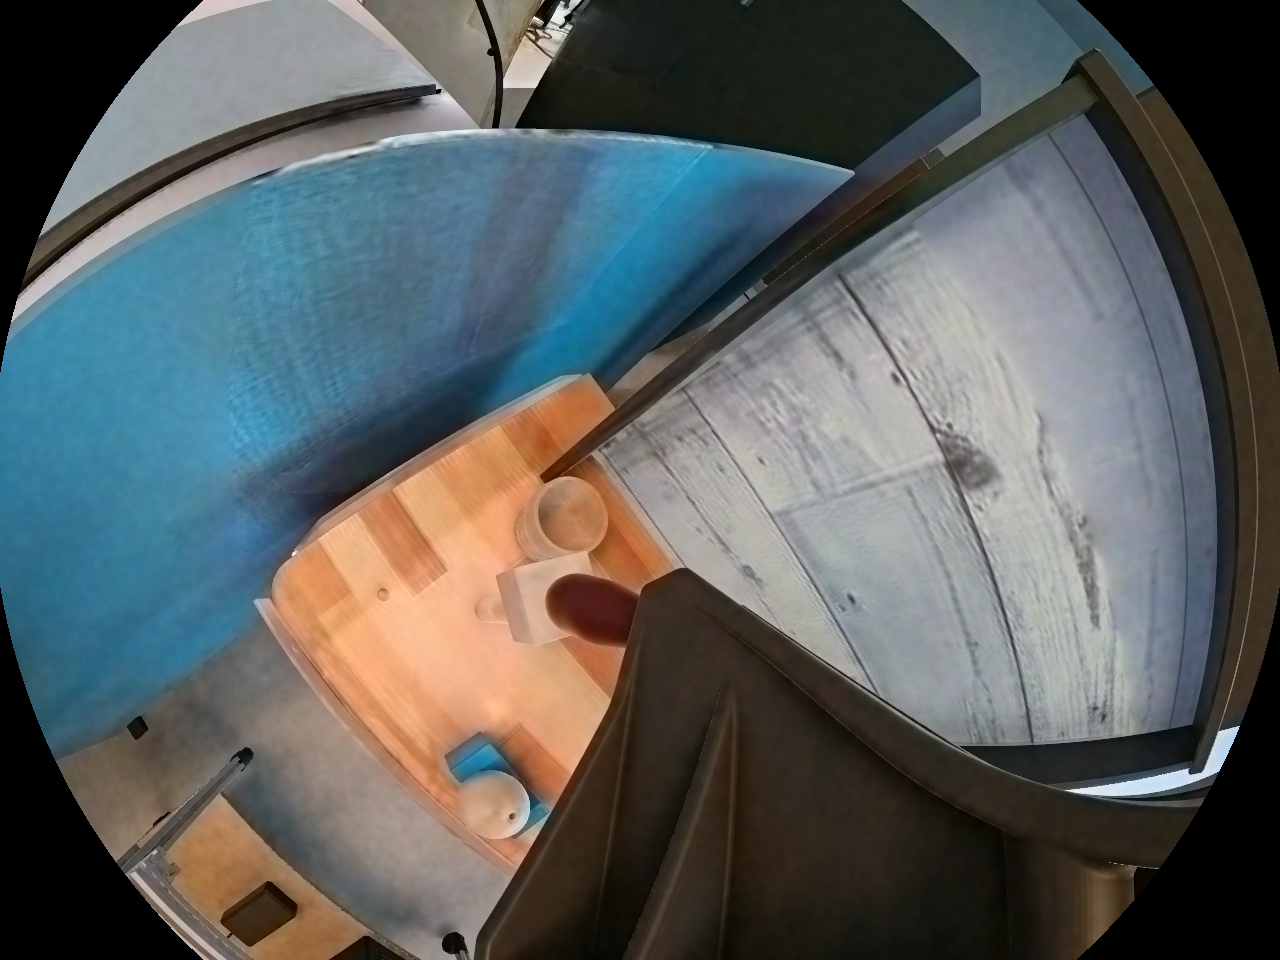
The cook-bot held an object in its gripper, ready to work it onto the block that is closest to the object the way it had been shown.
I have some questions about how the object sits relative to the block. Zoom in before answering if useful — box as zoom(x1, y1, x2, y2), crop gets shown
zoom(450, 520, 660, 730)
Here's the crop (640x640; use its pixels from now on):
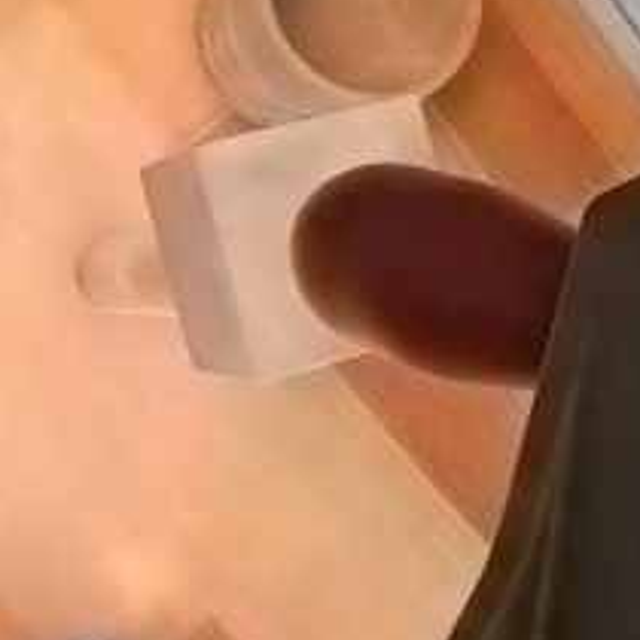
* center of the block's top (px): (342, 233)
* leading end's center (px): (357, 245)
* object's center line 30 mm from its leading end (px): (515, 299)
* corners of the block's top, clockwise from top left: (192, 143), (419, 88), (483, 313), (261, 386)
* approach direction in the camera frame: [-0.51, 0.28, 0.82]
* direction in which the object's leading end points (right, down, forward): [-0.58, 0.08, 0.81]
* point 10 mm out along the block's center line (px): (375, 229)
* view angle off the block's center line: 21°
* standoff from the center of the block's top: 0.0154 m
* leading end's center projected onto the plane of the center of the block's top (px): (307, 250)
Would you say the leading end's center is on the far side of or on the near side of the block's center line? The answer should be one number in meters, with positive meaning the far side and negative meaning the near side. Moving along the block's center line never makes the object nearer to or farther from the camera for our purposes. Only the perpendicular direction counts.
-0.0044
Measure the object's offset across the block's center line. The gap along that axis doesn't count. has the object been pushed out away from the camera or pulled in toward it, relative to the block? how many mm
pulled in toward the camera, 4.4 mm
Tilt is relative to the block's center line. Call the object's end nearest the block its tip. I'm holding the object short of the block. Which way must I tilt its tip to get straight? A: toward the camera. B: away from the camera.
B
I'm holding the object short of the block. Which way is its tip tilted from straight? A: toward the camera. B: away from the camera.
A
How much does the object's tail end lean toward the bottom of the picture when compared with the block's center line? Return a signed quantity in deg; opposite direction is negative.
12
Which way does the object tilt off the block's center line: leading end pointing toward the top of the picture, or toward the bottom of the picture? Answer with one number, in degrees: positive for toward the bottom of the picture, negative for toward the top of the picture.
-12
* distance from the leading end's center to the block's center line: 0.0047 m
